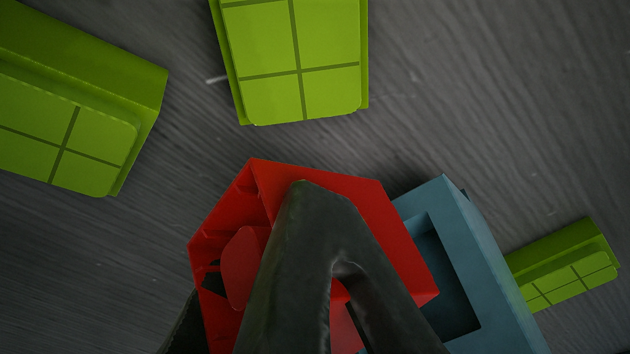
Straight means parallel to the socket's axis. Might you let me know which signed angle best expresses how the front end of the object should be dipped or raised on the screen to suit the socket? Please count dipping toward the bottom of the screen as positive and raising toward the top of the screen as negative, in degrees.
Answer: +12°

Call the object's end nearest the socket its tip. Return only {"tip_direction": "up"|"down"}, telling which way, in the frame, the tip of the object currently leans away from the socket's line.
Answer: {"tip_direction": "up"}

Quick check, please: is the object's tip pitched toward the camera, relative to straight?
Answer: Yes

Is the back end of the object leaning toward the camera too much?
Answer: No

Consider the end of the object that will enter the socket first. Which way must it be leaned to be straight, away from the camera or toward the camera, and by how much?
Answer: Away from the camera, 16°

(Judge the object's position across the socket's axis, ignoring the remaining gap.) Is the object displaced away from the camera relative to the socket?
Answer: Yes

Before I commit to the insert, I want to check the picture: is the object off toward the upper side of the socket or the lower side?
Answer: It's off toward the upper side in the picture.

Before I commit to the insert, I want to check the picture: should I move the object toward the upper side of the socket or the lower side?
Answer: Move it toward the lower side in the picture.

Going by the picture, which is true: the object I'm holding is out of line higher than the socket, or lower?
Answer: higher

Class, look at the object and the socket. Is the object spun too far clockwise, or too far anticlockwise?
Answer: anticlockwise

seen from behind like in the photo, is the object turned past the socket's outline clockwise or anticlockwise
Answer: anticlockwise
